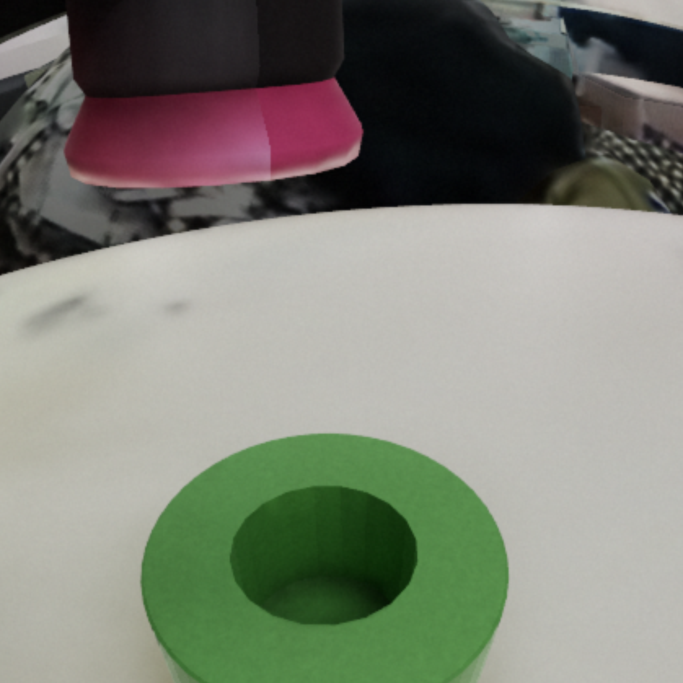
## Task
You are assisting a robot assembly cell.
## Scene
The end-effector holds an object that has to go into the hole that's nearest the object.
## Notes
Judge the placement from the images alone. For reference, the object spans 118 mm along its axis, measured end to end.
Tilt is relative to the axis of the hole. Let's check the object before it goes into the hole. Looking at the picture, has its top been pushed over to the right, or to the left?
Right
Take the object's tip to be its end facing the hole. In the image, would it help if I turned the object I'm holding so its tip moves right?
Yes
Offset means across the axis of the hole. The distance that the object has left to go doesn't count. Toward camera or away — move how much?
1.9 mm away from the camera.
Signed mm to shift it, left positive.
-10.2 mm
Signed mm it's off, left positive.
10.2 mm
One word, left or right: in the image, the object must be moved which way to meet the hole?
right
